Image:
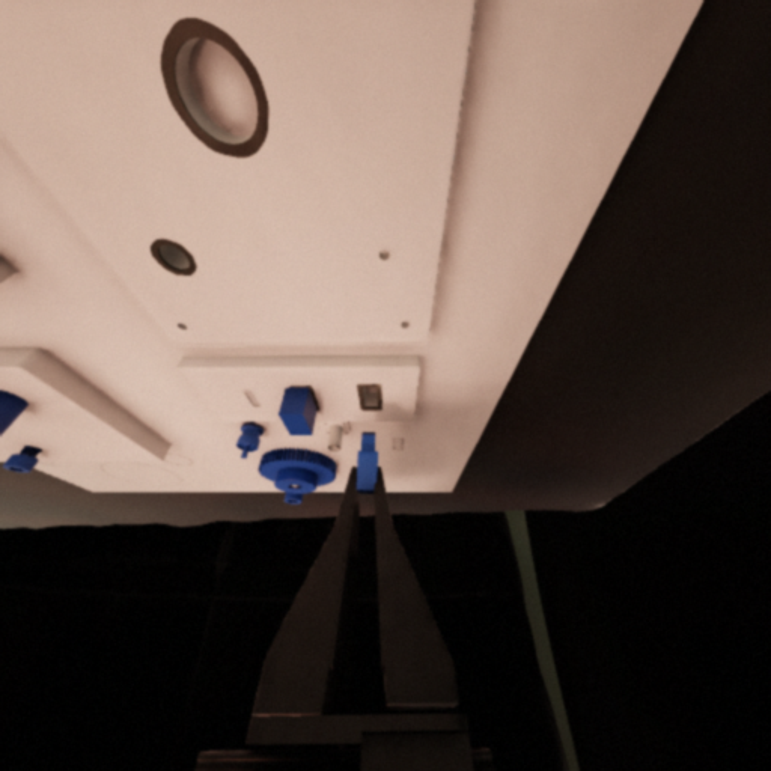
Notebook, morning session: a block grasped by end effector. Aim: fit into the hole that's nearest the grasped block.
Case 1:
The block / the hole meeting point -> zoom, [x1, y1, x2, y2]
[280, 360, 450, 530]
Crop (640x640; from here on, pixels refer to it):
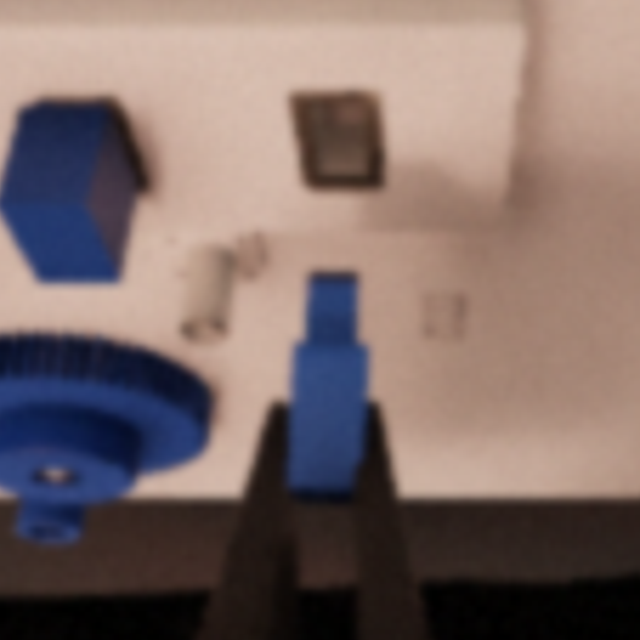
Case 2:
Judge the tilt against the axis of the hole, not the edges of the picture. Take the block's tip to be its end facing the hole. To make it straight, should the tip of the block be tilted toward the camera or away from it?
The tip should be tilted 8° away from the camera.
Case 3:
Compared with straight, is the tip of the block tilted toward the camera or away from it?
The tip is tilted 8° toward the camera.
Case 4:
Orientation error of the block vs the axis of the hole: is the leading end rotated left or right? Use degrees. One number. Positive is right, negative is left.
-1
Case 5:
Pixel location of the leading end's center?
x=330, y=295
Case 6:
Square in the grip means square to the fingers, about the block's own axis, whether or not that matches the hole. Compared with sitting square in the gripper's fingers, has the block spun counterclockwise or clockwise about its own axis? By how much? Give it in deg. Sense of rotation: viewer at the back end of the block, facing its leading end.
Clockwise, 5 degrees
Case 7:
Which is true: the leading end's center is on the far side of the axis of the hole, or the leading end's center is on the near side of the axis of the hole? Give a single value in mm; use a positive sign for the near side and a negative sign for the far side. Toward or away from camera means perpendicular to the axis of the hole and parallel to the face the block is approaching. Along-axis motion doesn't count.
-6
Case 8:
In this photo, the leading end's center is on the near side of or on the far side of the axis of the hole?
Far side
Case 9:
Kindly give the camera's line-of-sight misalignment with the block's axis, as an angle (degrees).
71 degrees
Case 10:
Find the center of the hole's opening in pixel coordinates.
x=340, y=144
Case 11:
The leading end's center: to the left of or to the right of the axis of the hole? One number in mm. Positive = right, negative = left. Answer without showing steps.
0
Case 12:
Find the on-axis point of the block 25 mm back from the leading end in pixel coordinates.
x=324, y=487
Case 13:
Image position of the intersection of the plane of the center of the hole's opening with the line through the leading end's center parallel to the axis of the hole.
x=336, y=167
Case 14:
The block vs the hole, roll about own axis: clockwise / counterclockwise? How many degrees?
Clockwise, 6 degrees
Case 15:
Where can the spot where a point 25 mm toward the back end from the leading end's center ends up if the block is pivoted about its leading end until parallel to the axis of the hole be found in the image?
x=322, y=480
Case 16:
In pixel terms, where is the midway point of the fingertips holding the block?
x=330, y=424
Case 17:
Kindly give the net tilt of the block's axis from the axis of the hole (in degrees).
8 degrees
